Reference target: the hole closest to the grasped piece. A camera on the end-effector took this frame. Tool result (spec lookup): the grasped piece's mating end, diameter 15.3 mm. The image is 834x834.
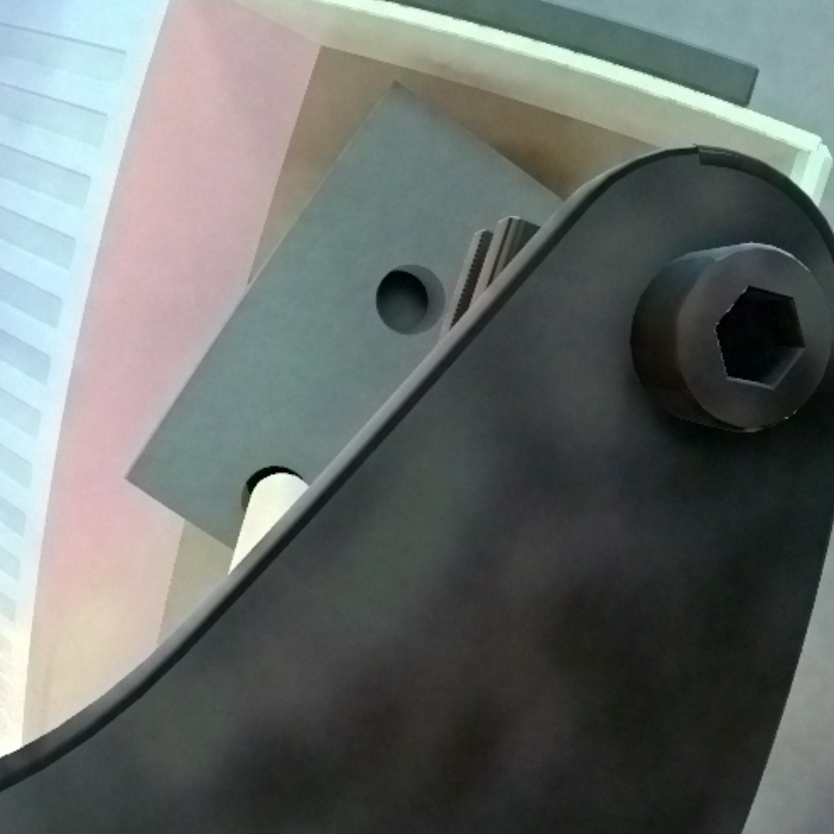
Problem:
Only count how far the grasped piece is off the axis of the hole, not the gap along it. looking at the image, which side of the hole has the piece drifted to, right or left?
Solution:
right
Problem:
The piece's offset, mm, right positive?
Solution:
2.0 mm
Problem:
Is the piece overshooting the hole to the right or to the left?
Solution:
right
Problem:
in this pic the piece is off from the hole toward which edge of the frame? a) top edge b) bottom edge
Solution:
a
